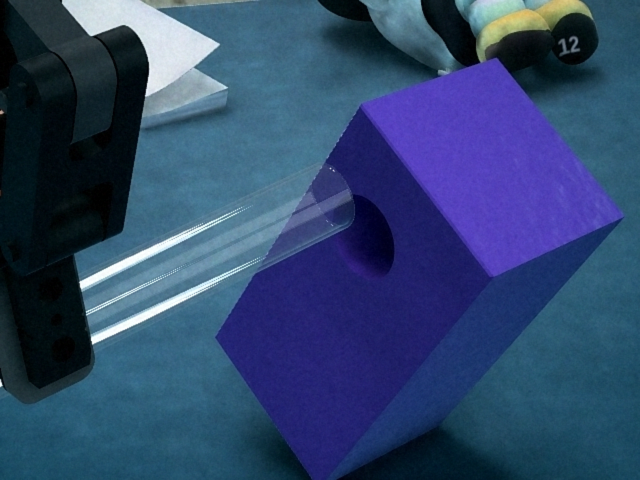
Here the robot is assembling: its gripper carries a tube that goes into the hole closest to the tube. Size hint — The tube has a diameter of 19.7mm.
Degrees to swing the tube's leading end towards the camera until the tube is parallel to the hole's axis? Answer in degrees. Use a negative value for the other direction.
-7

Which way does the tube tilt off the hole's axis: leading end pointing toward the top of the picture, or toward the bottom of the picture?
up

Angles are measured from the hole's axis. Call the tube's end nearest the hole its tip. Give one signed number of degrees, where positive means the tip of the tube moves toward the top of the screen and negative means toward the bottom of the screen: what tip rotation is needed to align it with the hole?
-4
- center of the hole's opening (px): [362, 237]
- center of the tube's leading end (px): [332, 195]
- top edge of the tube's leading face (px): [317, 162]
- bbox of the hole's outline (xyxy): [332, 194, 394, 279]
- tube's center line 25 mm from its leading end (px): [260, 229]
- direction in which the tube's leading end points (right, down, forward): [0.77, -0.38, 0.51]
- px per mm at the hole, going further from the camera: 2.2
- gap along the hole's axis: 7.1 mm
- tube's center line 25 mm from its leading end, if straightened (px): [263, 221]
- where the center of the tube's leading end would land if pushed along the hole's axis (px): [351, 187]
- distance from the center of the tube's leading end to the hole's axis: 14.4 mm
